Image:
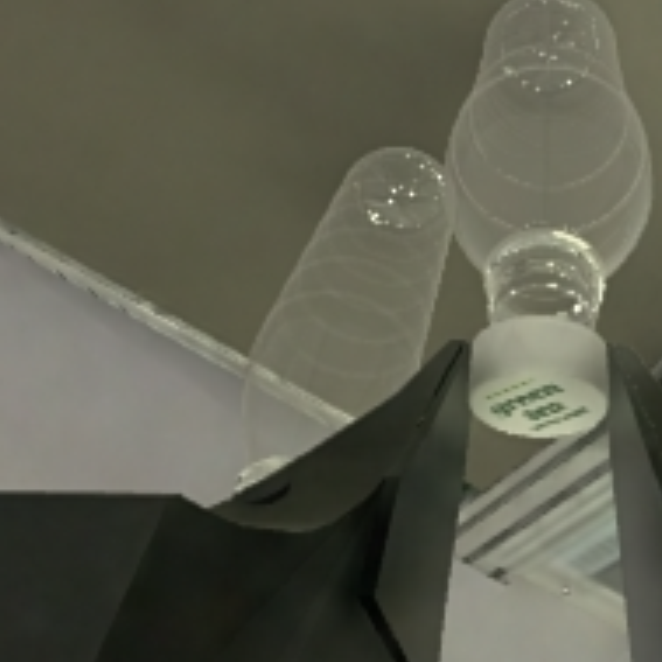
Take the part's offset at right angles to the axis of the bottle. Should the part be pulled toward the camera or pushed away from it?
pushed
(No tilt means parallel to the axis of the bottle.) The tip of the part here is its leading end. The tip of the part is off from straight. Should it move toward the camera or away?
away
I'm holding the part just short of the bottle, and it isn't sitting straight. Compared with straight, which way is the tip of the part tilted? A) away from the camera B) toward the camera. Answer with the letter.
B
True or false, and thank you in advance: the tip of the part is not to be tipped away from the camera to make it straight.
False
